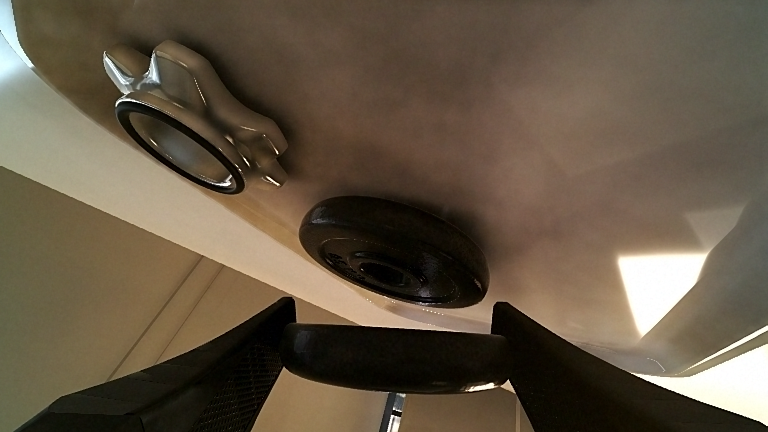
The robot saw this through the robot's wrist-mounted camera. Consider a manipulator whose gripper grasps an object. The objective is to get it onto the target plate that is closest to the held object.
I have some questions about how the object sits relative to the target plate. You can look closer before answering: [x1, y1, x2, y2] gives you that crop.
[170, 32, 570, 432]
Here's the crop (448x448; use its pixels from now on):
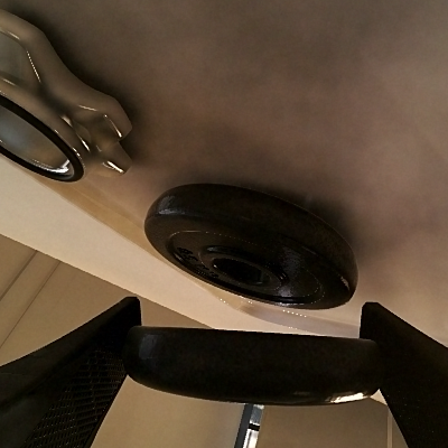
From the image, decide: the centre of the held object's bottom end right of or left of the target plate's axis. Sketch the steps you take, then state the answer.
Leading end at (250, 332), target plate at (238, 273)
Gap along the axis ≈ 20.5 mm
Pushed straight on, it lands at (264, 284)
Its miss has a component of 27.1 px right
Scale that way ≈ 2.28 px/mm
Offset = 27.1 / 2.28 = 11.9 mm
Final answer: right
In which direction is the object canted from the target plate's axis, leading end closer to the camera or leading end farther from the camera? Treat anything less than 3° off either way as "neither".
closer
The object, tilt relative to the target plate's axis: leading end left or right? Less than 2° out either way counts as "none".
left
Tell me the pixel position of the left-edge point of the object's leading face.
(137, 325)
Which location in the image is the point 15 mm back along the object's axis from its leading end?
(249, 376)
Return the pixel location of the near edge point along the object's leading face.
(264, 331)
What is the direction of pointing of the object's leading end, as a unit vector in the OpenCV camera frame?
[0.05, -0.90, 0.43]
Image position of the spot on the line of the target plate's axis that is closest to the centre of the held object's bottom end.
(222, 321)
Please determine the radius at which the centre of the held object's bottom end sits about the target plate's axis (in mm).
12.2 mm
